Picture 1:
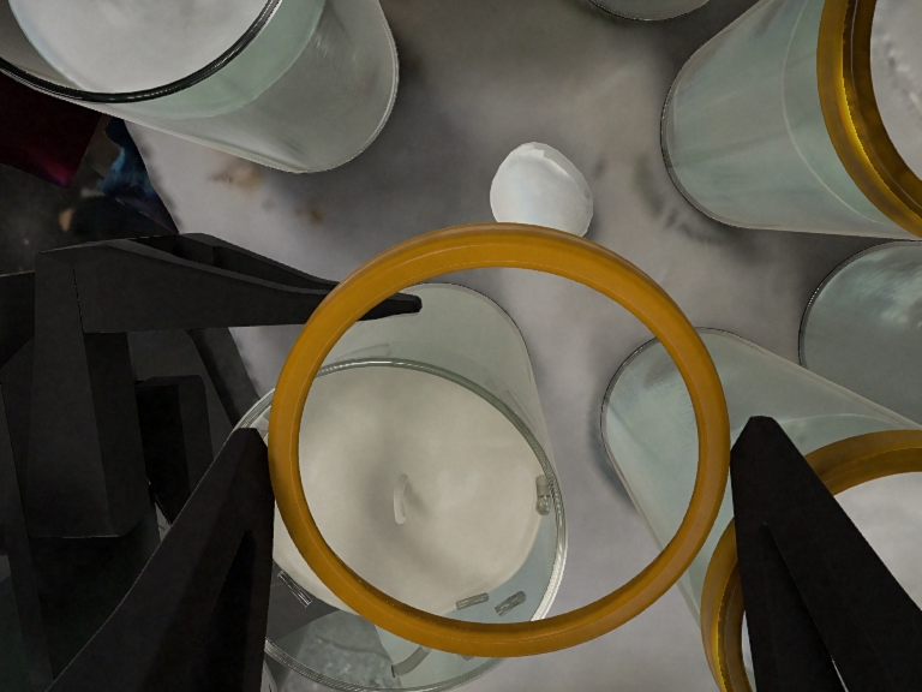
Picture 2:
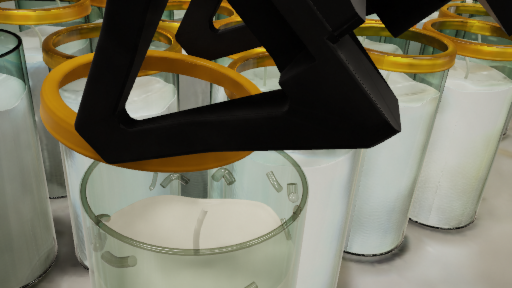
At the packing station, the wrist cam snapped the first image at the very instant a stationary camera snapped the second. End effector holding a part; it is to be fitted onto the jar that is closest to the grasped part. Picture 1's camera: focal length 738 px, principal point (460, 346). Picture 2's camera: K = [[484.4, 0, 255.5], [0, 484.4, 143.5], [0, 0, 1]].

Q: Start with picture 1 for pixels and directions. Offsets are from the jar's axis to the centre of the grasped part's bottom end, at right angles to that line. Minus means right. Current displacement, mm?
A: -17 mm
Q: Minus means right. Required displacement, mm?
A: 17 mm
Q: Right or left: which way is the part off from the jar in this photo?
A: It's off to the right.
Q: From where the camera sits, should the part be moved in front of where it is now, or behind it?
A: behind
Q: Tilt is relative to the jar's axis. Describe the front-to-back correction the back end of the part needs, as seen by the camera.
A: Leaning toward the camera
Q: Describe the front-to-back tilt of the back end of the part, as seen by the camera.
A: Leaning away from the camera
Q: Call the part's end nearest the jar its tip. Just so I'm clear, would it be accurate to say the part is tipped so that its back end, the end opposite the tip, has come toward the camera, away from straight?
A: No
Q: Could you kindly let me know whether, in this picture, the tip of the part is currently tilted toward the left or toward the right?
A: The tip is tilted toward the left.
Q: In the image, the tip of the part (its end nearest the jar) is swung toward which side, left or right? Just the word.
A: left
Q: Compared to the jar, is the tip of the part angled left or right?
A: Left.
